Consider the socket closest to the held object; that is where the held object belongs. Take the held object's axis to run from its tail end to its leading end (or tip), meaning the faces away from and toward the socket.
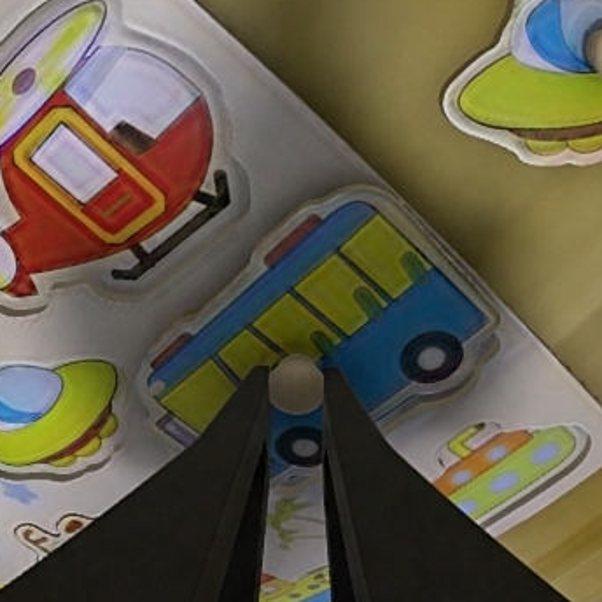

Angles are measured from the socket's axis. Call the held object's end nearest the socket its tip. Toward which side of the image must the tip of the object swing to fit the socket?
Left
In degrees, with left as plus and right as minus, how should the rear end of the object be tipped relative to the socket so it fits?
-5°
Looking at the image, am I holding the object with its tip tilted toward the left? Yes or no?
No
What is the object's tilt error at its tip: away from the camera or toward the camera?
The tip is off by 5° away from the camera.
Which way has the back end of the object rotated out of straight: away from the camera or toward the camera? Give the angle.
Toward the camera, 5°
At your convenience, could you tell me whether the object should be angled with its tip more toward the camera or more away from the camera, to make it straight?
Toward
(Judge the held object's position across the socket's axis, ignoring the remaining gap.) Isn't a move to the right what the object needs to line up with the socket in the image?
Yes
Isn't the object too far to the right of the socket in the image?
No
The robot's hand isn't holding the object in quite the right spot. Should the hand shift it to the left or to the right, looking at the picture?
It should shift it to the right.
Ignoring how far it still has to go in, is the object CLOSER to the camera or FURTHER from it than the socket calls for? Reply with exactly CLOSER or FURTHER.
CLOSER
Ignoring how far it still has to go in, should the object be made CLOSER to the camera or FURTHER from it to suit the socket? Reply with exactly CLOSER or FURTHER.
FURTHER
